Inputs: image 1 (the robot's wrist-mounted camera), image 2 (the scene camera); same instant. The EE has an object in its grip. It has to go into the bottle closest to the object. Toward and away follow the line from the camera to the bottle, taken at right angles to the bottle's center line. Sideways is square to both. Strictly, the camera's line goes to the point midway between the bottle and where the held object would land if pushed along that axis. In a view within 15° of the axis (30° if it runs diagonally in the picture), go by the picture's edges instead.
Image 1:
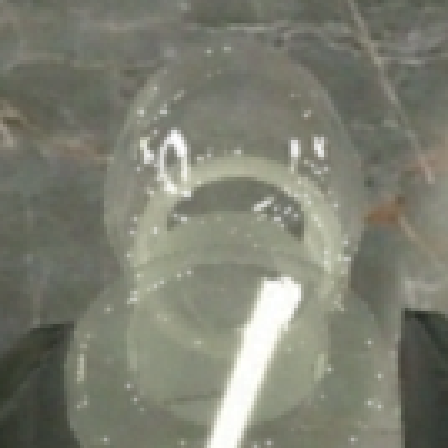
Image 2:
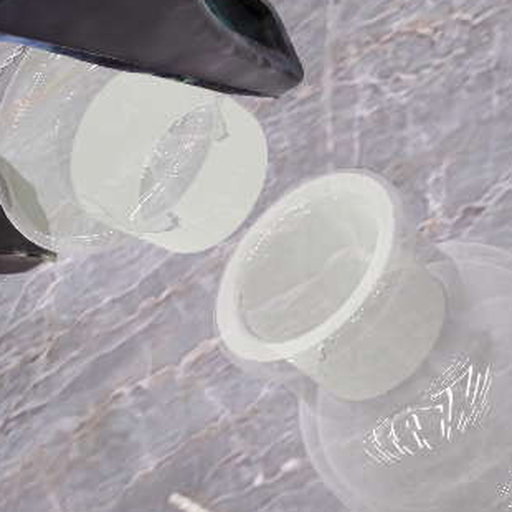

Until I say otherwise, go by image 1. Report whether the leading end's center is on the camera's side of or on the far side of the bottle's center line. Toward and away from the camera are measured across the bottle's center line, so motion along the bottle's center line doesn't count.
Camera's side

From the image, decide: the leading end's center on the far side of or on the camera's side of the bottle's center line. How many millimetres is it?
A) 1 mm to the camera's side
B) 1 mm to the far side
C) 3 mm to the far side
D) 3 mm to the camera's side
D

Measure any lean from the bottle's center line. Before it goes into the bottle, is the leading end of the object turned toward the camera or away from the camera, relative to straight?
toward

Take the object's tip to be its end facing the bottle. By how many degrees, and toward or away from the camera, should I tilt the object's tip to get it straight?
15 degrees, away from the camera.
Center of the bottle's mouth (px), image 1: (238, 258)
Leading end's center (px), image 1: (227, 284)
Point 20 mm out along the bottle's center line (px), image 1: (241, 303)
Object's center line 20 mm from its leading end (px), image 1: (228, 378)
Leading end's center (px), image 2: (202, 177)
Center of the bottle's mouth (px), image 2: (304, 265)
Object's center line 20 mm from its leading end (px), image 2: (113, 125)
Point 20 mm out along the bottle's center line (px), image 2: (216, 189)
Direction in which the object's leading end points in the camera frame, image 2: [0.62, 0.30, 0.72]
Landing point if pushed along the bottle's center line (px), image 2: (292, 256)
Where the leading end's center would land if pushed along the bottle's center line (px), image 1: (226, 239)

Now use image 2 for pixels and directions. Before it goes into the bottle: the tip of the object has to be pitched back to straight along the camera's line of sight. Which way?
Toward the lens

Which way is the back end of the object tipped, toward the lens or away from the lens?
Toward the lens

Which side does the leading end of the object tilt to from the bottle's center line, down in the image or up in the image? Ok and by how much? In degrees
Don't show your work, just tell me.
Up, 7 deg

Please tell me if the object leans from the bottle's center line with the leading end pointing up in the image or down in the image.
Up
